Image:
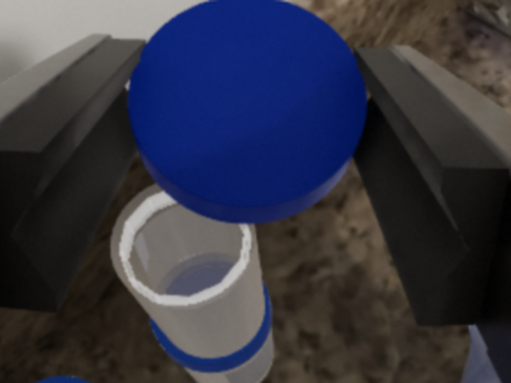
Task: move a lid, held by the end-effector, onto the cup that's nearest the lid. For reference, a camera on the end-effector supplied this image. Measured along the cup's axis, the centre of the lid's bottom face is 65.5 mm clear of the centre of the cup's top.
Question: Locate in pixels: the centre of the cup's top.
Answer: (183, 240)
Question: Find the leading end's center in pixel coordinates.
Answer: (246, 115)
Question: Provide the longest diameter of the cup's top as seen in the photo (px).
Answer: 131 px
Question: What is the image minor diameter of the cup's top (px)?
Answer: 112 px
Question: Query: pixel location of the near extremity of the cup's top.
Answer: (198, 298)
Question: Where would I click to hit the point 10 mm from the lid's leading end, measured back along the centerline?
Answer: (247, 91)
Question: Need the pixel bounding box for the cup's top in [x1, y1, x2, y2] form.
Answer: [119, 185, 247, 300]
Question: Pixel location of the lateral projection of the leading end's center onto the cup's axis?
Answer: (124, 93)
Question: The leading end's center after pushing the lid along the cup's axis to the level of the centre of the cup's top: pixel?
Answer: (273, 261)
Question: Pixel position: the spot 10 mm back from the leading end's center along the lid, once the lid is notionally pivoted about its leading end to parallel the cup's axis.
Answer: (240, 81)
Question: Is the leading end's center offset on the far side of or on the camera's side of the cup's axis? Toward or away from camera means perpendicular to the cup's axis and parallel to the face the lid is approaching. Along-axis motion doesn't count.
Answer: Camera's side
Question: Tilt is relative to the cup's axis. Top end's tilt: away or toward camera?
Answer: toward
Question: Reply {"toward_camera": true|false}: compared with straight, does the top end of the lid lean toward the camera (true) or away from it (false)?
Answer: {"toward_camera": true}
